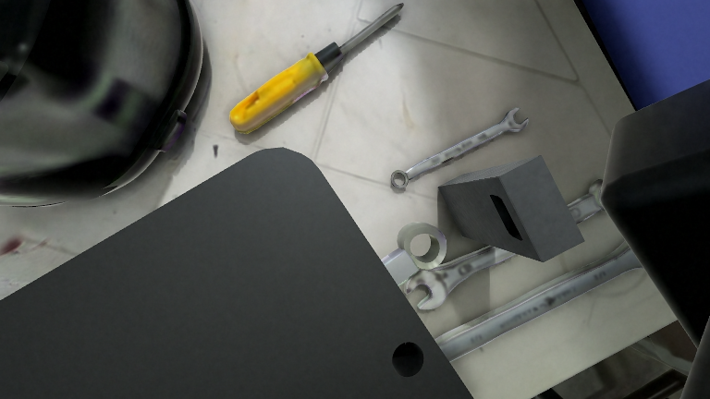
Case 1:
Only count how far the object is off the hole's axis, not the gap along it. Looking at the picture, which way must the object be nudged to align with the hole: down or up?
Down
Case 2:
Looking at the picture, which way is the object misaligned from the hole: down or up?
Up
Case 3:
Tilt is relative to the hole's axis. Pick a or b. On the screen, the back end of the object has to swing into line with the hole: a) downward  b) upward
b
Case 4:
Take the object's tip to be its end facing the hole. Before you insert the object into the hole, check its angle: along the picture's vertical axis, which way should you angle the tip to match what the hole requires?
Down
